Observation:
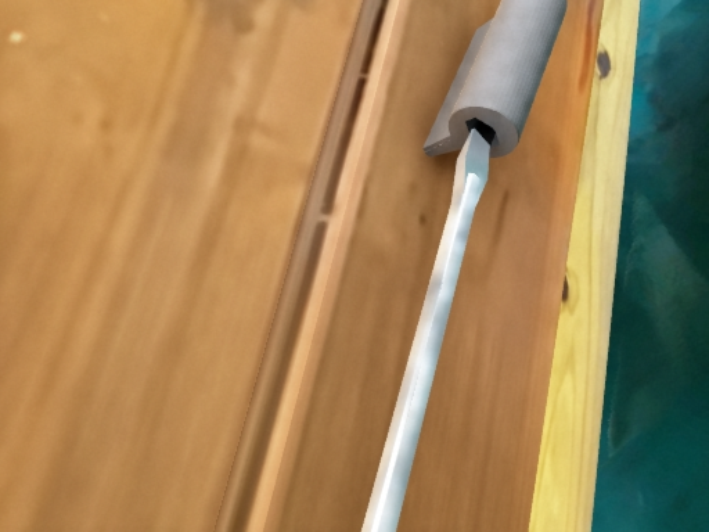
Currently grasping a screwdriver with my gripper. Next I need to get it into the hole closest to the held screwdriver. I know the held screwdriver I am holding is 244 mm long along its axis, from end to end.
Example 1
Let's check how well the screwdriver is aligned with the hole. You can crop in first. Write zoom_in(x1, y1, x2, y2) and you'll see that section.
zoom_in(420, 70, 560, 210)
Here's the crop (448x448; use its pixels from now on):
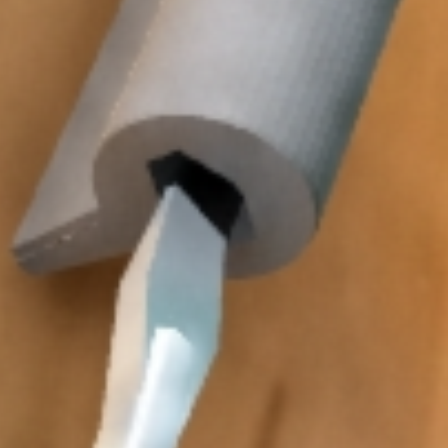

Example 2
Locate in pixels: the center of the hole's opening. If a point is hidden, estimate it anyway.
(201, 200)

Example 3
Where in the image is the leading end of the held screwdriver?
(195, 214)

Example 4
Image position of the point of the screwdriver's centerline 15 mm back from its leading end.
(162, 342)

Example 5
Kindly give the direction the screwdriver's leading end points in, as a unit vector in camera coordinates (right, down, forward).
[0.29, -0.80, 0.53]

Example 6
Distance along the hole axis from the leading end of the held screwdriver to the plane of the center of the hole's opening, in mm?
2 mm

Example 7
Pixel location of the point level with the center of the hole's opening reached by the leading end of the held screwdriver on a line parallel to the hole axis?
(203, 195)

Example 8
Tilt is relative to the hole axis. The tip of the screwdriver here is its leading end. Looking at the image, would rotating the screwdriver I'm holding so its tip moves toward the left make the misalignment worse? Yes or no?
Yes

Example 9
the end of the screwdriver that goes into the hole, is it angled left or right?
left

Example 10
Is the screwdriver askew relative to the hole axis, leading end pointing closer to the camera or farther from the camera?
Farther

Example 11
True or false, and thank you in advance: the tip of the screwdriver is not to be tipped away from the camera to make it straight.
True

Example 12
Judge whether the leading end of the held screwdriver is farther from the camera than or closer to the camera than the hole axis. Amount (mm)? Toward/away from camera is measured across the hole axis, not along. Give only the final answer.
1 mm closer
